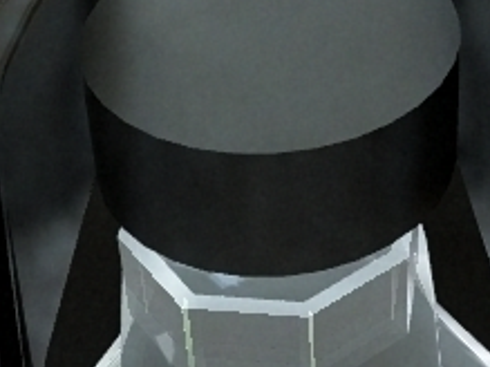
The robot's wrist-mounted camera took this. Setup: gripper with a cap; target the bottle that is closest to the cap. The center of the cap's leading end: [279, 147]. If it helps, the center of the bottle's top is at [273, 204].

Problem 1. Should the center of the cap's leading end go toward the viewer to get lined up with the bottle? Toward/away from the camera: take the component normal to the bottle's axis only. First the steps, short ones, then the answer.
Lower end at [279, 147], bottle at [273, 204]
Gap along the axis ≈ 1.9 mm
Pushed straight on, it lands at [280, 164]
Its miss has a component of 39.5 px away from the viewer
Scale that way ≈ 8.3 px/mm
Offset = 39.5 / 8.3 = 4.8 mm
Final answer: yes
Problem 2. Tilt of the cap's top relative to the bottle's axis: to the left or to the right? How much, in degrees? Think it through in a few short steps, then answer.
Lower end at [279, 147]
10 mm back along its center line: [273, 50]
If it were straight, that would be at [273, 51]
The difference has a component of 0.3 px to the right
At about 12.74 px/mm, that's 0.3 / 12.74 = 0.0 mm
Its top leans asin(0.0 / 10) = 0° that way
Final answer: 0°
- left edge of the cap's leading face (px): [96, 161]
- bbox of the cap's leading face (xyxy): [97, 42, 456, 277]
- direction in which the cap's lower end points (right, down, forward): [-0.02, 0.84, 0.54]
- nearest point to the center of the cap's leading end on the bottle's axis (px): [272, 187]
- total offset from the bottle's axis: 4.8 mm
